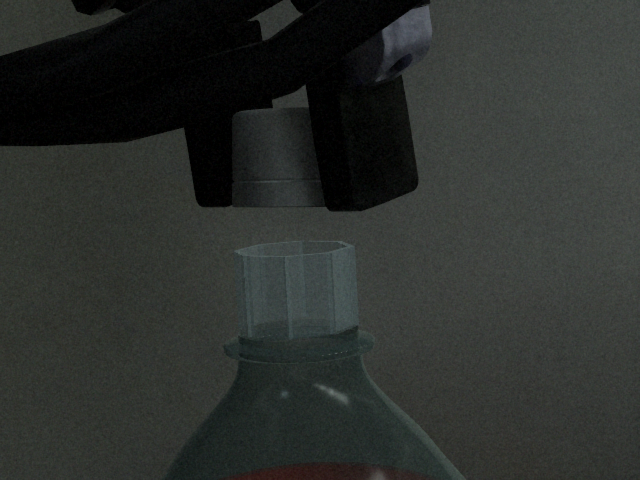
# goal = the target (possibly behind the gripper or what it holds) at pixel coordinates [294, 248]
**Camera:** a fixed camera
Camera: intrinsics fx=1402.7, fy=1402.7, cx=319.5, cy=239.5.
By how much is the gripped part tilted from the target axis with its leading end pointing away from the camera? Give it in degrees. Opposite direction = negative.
-5
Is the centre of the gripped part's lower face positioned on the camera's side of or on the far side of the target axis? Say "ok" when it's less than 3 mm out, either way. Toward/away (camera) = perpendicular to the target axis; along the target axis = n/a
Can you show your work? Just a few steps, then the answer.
Leading end at (305, 206), target at (294, 248)
Gap along the axis ≈ 8.6 mm
Pushed straight on, it lands at (308, 247)
Its miss has a component of 0.3 px away from the camera
Scale that way ≈ 0.61 px/mm
Offset = 0.3 / 0.61 = 0.5 mm
Answer: ok
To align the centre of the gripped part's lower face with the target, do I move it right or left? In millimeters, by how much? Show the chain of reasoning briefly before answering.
Leading end at (305, 206), target at (294, 248)
Gap along the axis ≈ 8.6 mm
Pushed straight on, it lands at (308, 247)
Its miss has a component of 14.0 px right
Scale that way ≈ 4.73 px/mm
Offset = 14.0 / 4.73 = 3.0 mm
Answer: 3.0 mm left
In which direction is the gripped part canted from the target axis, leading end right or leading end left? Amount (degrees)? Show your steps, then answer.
Leading end at (305, 206)
20 mm back along its center line: (304, 111)
If it were straight, that would be at (300, 111)
The difference has a component of 3.9 px right
At about 4.77 px/mm, that's 3.9 / 4.77 = 0.8 mm
Its rear end leans asin(0.8 / 20) = 2° that way, so its leading end points left
Answer: 2° left
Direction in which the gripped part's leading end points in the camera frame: [0.01, 1.00, 0.03]
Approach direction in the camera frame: [0.05, 0.99, 0.12]
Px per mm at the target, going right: 4.7
